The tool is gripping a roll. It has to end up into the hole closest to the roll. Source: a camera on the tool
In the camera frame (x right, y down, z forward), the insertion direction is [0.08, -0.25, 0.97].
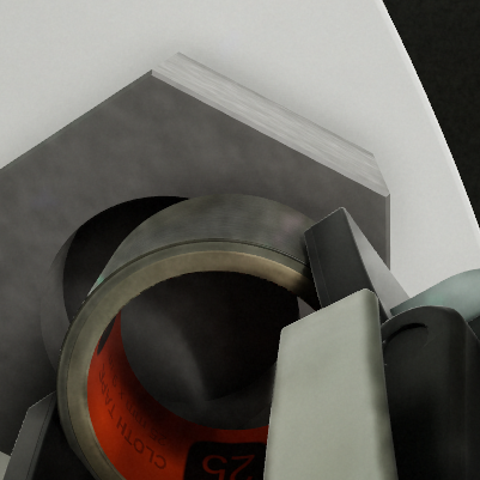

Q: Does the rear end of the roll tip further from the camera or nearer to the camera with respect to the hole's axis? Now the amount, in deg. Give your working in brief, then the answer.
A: If it were straight, the roll would be seen about 23° from end-on
It's seen about 22° from end-on
Its rear end leans 23 - 22 = 1° nearer to the camera, so its leading end points further from the camera
Answer: nearer, 1 degree
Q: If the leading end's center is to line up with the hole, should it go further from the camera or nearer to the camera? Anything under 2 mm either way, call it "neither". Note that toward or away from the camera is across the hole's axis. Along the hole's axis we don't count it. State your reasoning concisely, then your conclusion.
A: Leading end at [230, 327], hole at [169, 323]
Gap along the axis ≈ 8.6 mm
Pushed straight in, it lands at [234, 308]
Its miss has a component of 32.3 px nearer to the camera
Scale that way ≈ 5.3 px/mm
Offset = 32.3 / 5.3 = 6.1 mm
Answer: further
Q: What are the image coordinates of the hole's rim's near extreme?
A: [202, 201]
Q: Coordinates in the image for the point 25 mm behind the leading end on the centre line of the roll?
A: [219, 396]
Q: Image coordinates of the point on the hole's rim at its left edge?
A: [42, 288]
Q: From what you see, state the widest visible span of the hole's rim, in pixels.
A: 262 px
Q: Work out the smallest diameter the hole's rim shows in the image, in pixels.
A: 243 px
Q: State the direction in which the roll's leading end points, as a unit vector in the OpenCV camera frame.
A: [0.07, -0.24, 0.97]
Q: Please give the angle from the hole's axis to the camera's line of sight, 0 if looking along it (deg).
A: 24 degrees
